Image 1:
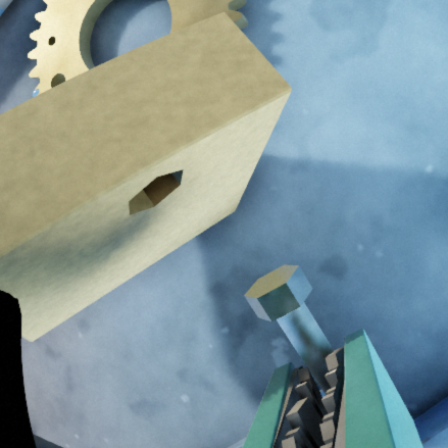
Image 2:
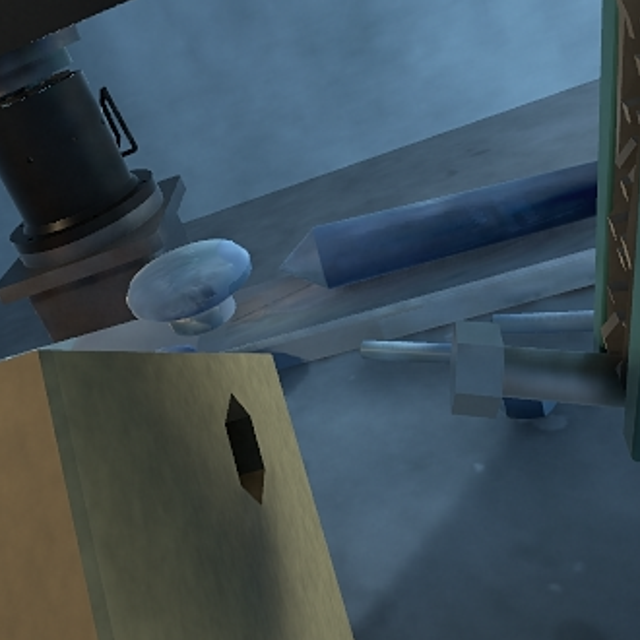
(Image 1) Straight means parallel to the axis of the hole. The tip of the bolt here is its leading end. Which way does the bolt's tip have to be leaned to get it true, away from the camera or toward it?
Away
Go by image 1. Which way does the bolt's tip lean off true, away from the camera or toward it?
Toward
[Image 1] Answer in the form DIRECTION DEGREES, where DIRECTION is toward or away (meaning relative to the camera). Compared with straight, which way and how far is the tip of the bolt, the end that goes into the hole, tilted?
toward 21
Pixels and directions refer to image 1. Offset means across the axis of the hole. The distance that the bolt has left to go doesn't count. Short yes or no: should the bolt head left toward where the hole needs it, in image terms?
Yes
